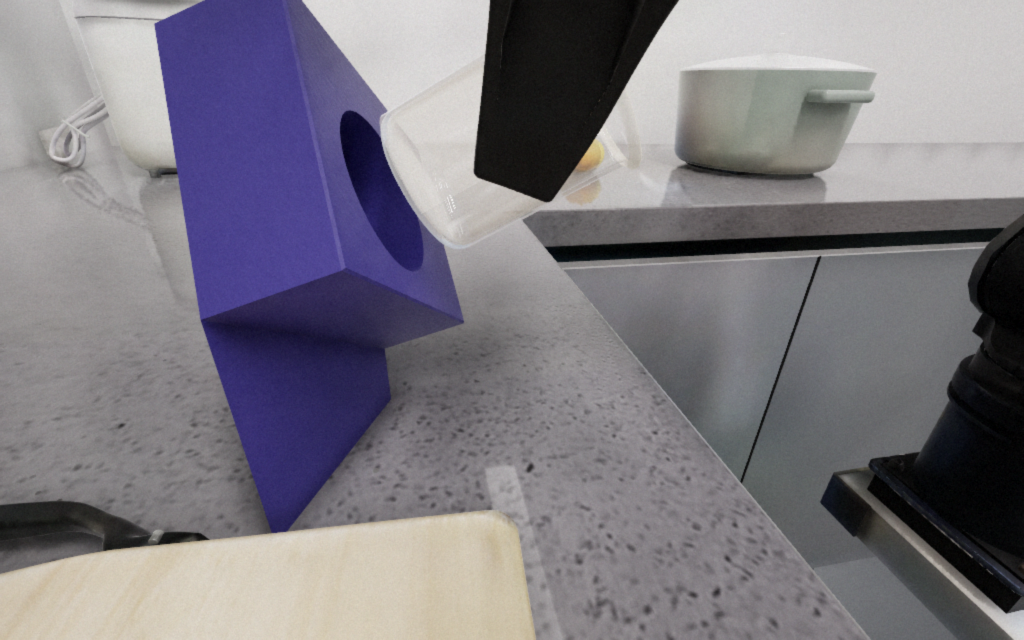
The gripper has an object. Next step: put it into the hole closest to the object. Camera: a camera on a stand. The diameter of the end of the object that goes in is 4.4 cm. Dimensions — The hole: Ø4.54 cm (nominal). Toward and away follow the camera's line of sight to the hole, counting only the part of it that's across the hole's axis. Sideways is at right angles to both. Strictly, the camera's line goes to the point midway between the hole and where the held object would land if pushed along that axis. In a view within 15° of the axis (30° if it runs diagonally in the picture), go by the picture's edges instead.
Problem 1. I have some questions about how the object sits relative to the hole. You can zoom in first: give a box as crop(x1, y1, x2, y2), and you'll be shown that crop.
crop(270, 80, 610, 420)
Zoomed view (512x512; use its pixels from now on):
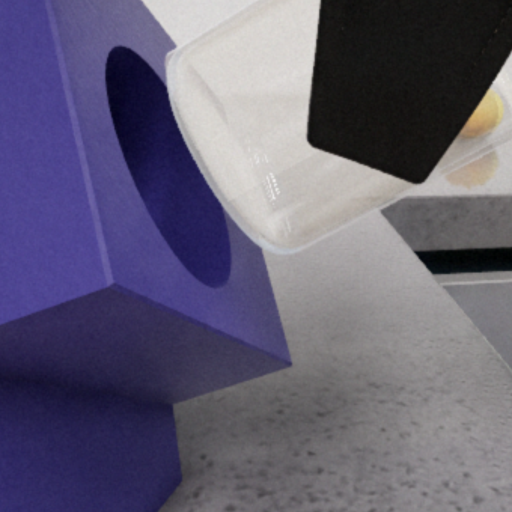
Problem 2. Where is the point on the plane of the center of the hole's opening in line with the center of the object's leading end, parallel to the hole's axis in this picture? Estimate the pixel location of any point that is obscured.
(195, 176)
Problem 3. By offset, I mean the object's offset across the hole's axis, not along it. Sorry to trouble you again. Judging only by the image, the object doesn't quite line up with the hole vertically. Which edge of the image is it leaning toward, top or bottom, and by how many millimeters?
Bottom, 2 mm
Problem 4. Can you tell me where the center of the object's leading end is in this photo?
(222, 166)
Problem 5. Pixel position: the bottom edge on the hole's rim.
(225, 284)
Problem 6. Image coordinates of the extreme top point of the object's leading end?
(167, 69)
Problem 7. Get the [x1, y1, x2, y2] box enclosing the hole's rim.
[105, 46, 231, 288]
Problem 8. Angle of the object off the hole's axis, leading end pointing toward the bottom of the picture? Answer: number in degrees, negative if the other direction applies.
+8
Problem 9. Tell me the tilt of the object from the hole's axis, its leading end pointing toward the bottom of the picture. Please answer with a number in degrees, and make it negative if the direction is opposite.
+8
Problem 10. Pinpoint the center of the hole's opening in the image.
(177, 172)
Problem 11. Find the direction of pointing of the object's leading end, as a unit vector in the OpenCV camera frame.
[-0.89, 0.43, 0.18]
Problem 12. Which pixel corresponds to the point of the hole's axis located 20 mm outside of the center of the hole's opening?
(276, 135)
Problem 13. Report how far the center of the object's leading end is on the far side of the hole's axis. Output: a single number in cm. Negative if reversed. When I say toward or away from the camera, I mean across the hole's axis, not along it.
+1.0
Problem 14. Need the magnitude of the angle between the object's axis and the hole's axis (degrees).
8°
